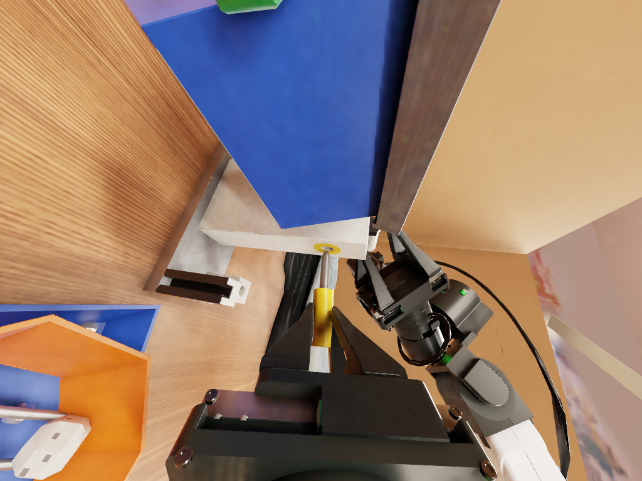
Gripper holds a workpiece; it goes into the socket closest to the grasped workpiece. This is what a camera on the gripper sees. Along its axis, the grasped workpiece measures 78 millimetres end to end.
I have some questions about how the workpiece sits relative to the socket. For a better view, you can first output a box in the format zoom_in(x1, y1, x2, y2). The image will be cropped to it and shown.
zoom_in(280, 210, 380, 310)
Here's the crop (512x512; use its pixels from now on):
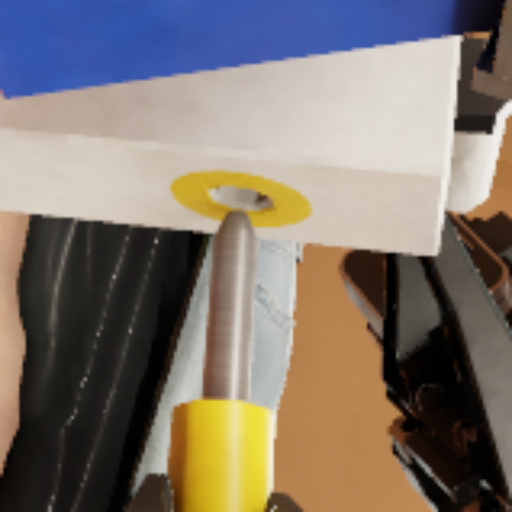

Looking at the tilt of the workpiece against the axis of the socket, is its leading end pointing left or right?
left

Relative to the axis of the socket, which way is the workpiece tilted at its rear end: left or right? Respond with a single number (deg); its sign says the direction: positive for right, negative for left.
+5

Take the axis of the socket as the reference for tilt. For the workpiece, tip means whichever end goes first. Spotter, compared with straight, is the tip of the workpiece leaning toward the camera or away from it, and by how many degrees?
Away from the camera, 6°

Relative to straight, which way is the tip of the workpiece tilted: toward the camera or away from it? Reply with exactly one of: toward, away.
away
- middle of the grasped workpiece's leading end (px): x=237, y=214
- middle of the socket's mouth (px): x=240, y=199
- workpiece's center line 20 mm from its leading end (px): x=230, y=318
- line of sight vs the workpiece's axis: 64°
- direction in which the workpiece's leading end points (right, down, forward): [0.07, -0.87, 0.48]
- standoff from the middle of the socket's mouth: 2.9 mm
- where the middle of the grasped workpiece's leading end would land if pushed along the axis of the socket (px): x=239, y=199
